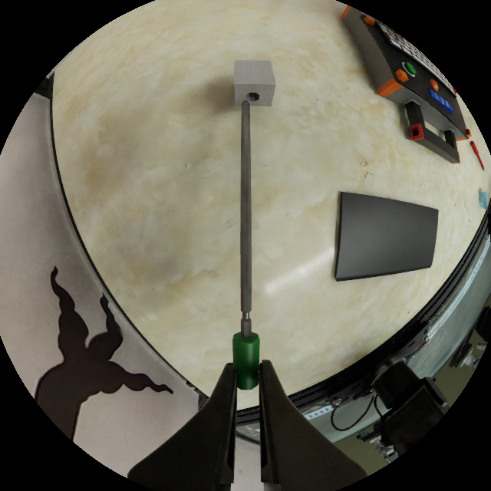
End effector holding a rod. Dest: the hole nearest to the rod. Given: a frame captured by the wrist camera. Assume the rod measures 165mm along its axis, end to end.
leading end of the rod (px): (245, 100)
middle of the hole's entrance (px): (252, 97)
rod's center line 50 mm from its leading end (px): (245, 166)
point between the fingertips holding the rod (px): (246, 370)
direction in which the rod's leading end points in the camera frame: [0.00, -1.00, 0.05]
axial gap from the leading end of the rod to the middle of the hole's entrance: 5.7 mm
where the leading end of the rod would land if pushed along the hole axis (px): (245, 95)
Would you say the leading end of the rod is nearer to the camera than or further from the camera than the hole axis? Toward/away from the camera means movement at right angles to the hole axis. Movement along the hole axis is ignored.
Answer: nearer
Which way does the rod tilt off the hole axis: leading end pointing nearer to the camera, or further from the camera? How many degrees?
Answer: further, 1°
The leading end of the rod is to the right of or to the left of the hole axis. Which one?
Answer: left
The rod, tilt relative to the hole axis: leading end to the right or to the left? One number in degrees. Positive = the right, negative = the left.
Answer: 1
